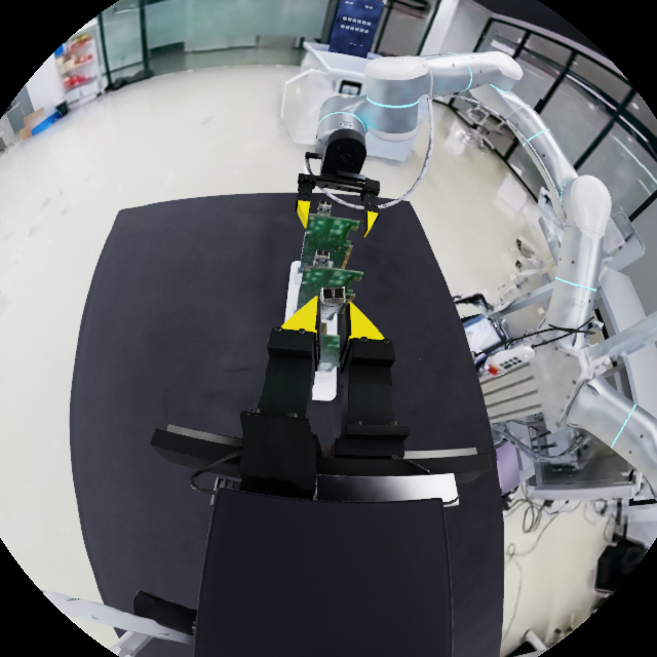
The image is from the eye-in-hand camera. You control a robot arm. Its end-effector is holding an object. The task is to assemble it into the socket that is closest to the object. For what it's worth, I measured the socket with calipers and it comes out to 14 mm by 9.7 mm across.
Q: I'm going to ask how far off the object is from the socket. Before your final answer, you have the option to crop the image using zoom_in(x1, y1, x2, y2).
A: zoom_in(280, 230, 390, 340)
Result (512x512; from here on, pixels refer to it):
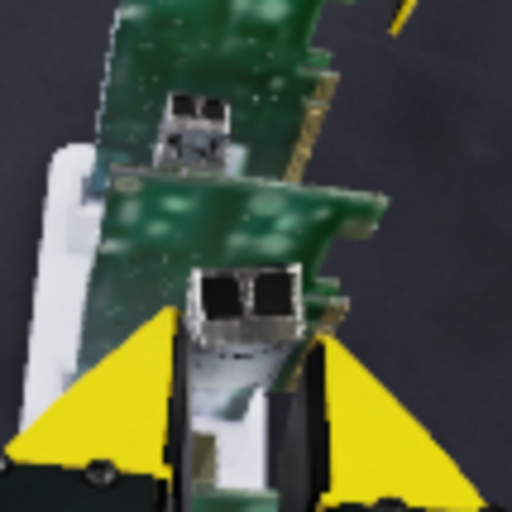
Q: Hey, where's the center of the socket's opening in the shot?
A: (180, 454)
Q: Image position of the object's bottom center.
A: (224, 372)
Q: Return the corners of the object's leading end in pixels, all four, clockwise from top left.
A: (182, 351), (262, 345), (266, 394), (185, 400)
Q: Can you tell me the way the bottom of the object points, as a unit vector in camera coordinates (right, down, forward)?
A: [-0.05, 0.09, 0.99]
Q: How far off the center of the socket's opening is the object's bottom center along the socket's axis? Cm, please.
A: 3.38 cm
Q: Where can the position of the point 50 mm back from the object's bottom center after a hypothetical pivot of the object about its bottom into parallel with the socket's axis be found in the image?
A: (292, 201)
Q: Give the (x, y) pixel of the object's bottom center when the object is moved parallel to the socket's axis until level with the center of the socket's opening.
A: (192, 454)
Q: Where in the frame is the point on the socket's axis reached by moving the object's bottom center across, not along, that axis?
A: (211, 372)
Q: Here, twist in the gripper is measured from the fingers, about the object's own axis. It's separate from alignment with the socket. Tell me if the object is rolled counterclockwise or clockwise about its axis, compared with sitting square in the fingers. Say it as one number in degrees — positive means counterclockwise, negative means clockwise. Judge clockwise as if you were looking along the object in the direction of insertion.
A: 9.9
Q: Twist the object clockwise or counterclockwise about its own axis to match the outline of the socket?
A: Clockwise
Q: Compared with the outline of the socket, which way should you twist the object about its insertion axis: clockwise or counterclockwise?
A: Twist it clockwise.
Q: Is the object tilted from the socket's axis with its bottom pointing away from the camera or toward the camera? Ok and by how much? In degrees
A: Away, 20.1 deg
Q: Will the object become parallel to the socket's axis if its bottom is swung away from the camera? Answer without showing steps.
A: No
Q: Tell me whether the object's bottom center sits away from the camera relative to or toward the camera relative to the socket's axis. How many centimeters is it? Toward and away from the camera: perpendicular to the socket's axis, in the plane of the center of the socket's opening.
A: Away, 0.08 cm
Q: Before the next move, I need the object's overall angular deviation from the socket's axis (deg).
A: 20.1 deg
